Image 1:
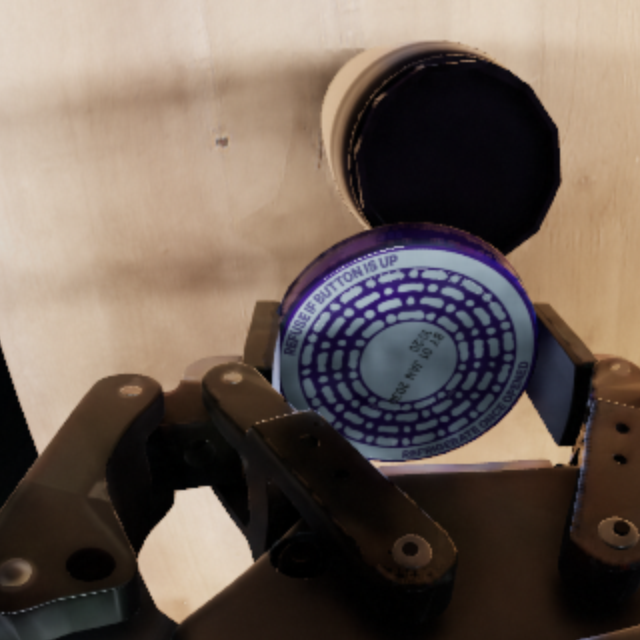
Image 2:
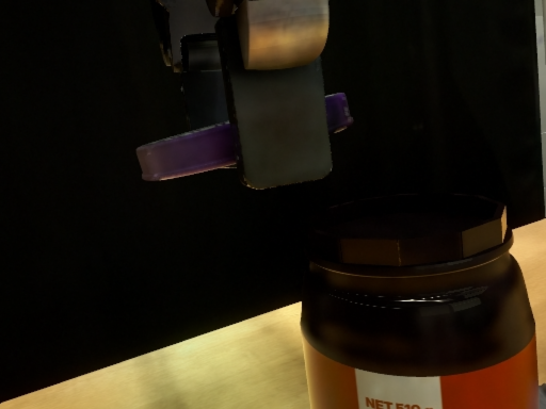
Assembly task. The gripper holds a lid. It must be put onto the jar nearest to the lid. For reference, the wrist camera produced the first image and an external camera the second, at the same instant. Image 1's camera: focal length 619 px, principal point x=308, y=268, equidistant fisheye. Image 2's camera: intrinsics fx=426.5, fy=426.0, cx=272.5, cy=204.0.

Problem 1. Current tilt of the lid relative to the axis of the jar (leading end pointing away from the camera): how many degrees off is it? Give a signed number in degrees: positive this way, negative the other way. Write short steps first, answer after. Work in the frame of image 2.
Leading end at x=248, y=149
10 mm back along its center line: x=240, y=118
If it were straight, that would be at x=243, y=117
The difference has a component of 0.3 px closer to the camera
At about 0.55 px/mm, that's 0.3 / 0.55 = 0.5 mm
Its back end leans asin(0.5 / 10) = 3° that way, so its leading end points farther from the camera
Answer: +3
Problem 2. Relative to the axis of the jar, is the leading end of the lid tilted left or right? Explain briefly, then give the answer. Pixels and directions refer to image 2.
Leading end at x=248, y=149
10 mm back along its center line: x=240, y=118
If it were straight, that would be at x=243, y=117
The difference has a component of 3.5 px left
At about 3.17 px/mm, that's 3.5 / 3.17 = 1.1 mm
Its back end leans asin(1.1 / 10) = 6° that way, so its leading end points right
Answer: Right
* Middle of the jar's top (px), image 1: x=463, y=168
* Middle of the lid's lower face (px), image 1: x=404, y=344
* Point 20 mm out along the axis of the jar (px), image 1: x=483, y=184
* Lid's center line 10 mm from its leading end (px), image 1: x=410, y=367
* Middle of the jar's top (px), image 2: x=398, y=212
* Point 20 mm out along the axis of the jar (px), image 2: x=392, y=148
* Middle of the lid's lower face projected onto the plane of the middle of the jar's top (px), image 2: x=260, y=228
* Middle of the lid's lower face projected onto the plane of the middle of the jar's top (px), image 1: x=391, y=304
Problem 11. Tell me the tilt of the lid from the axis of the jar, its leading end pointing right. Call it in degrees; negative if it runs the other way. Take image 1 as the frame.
0
